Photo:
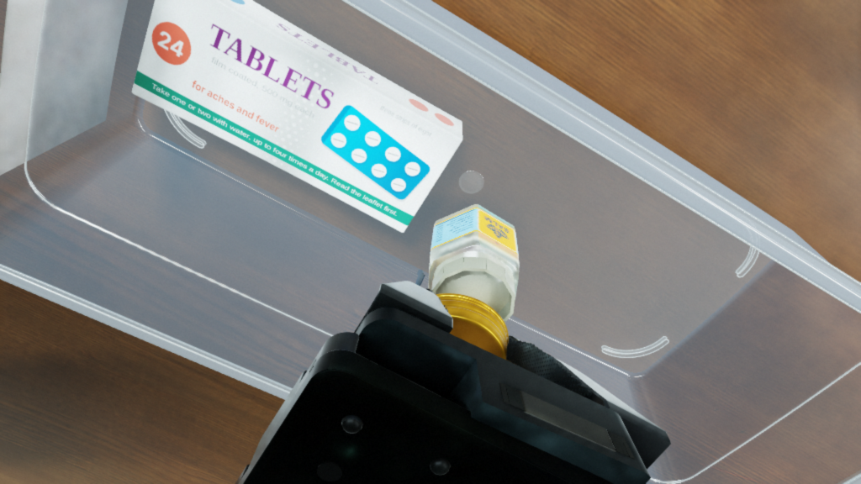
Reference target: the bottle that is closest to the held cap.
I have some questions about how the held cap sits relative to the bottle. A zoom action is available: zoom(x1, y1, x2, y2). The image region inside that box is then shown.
zoom(370, 280, 560, 470)
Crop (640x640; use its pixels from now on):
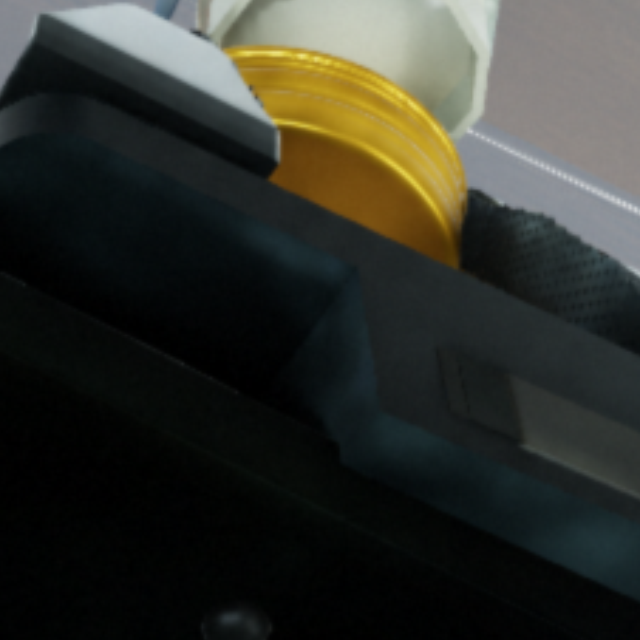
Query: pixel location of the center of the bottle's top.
(345, 76)
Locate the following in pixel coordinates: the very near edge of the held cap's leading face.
(284, 43)
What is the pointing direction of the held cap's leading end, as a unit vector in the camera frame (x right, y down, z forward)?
[0.15, -0.58, 0.80]
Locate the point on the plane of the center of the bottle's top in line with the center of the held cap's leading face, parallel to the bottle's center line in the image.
(289, 65)
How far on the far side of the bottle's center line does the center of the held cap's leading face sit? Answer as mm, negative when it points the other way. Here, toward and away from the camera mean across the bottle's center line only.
-1.4
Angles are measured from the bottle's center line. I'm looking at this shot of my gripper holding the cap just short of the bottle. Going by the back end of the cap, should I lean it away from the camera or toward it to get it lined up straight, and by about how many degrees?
Toward the camera, 4°
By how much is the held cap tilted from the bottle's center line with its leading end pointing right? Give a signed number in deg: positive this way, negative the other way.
5
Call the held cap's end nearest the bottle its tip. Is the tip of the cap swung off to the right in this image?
Yes.
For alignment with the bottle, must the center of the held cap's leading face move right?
yes
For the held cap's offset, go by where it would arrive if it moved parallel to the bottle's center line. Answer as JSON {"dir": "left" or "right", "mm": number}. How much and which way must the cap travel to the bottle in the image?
{"dir": "right", "mm": 6.9}
